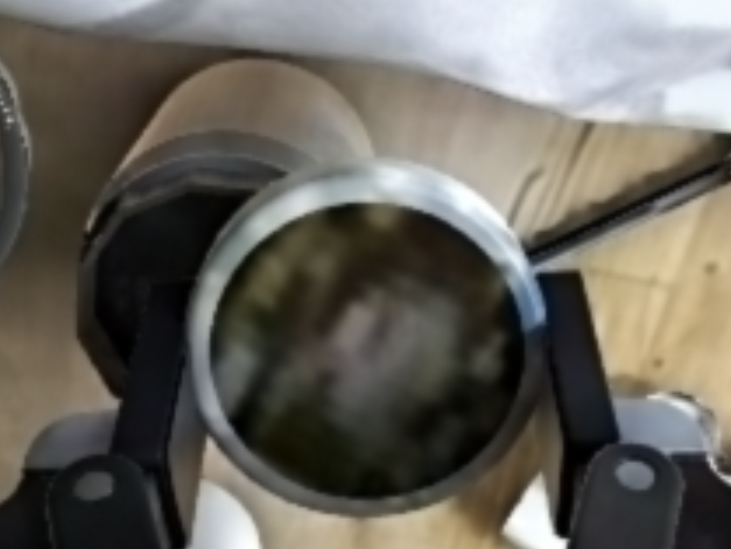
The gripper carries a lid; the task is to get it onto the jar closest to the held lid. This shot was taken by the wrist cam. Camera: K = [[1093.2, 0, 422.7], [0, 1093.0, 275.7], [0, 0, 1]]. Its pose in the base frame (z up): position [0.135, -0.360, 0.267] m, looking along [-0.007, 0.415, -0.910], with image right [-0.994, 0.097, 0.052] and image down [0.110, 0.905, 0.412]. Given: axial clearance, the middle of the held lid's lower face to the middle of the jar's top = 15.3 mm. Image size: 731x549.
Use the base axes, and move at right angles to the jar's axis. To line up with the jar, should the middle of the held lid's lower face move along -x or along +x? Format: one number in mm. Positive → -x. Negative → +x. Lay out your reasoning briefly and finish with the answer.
Move right ≈ -24.2 mm, along [-0.97, 0.26, 0.00]
Move to the far side ≈ 9.3 mm, along [0.26, 0.97, 0.00]
x: -24.2 × -0.97 + 9.3 × 0.26 = 25.9 mm
Answer: -25.9

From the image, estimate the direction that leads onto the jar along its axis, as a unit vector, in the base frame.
[0.00, 0.00, -1.00]

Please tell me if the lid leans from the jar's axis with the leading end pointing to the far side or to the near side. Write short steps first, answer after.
If it were straight, the lid would be seen about 27° from end-on
It's seen about 21° from end-on
Its tail end leans 27 - 21 = 6° to the near side, so its leading end points to the far side
Answer: Far side

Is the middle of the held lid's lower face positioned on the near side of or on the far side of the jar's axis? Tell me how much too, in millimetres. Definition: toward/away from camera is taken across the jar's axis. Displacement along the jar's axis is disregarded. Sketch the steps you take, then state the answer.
Leading end at (368, 327), jar at (218, 317)
Gap along the axis ≈ 15.3 mm
Pushed straight on, it lands at (367, 286)
Its miss has a component of 49.2 px to the near side
Scale that way ≈ 5.3 px/mm
Offset = 49.2 / 5.3 = 9.3 mm
Answer: 9.3 mm to the near side

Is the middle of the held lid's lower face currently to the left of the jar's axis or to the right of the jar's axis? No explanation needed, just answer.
Right

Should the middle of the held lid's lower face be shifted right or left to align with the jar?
Left

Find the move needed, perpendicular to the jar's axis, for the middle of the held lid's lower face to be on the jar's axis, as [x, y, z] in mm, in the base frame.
[25.8, 2.7, 0.0]
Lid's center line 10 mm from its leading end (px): (369, 352)
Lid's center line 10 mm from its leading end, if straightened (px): (368, 358)
